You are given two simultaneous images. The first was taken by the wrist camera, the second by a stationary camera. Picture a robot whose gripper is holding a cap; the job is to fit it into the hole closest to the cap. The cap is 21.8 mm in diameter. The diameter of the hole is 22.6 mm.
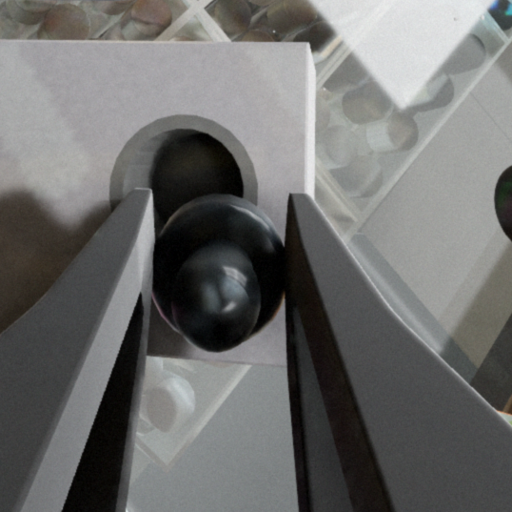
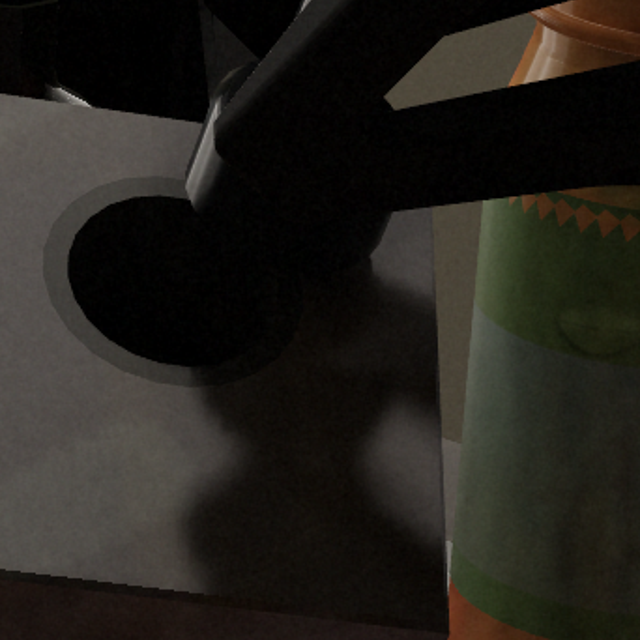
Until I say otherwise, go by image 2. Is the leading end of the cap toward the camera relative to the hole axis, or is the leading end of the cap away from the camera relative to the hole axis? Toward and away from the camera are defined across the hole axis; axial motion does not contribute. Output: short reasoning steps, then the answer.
Image 2: leading end at (282, 206), hole at (173, 279)
Image 1: leading end at (219, 258), hole at (182, 191)
Let g be the gap along the axis, d the offset away from image 2's camera, and s the offset to the right in image 2
s ≈ 8.2 mm
In image 2 it looks 11.1 mm out along the axis: 0.65 g + 0.76 d - 0.01 s = 11.1
In image 1 it looks -4.6 mm out along the axis: 0.22 g - 0.87 d + 0.45 s = -4.6
Solving: g = 4.7 mm, d = 10.7 mm
=> away

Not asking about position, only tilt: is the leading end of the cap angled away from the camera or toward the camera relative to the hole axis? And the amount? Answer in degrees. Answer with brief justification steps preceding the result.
Leading end at (282, 206)
10 mm back along its center line: (309, 137)
If it were straight, that would be at (304, 146)
The difference has a component of 11.1 px away from the camera
At about 7.08 px/mm, that's 11.1 / 7.08 = 1.6 mm
Its back end leans asin(1.6 / 10) = 9° that way, so its leading end points toward the camera
=> toward, 9°

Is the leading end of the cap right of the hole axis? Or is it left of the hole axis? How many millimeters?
right, 8.2 mm
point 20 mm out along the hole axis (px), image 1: (154, 195)
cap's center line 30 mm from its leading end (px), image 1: (215, 304)
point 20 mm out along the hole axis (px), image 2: (215, 159)
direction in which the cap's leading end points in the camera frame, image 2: [-0.31, 0.69, 0.66]
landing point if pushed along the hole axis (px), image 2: (272, 234)
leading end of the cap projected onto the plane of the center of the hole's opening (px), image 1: (223, 254)

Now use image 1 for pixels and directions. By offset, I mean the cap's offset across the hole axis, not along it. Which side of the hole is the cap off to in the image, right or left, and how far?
Right, 7.7 mm

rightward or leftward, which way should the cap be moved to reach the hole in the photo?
leftward
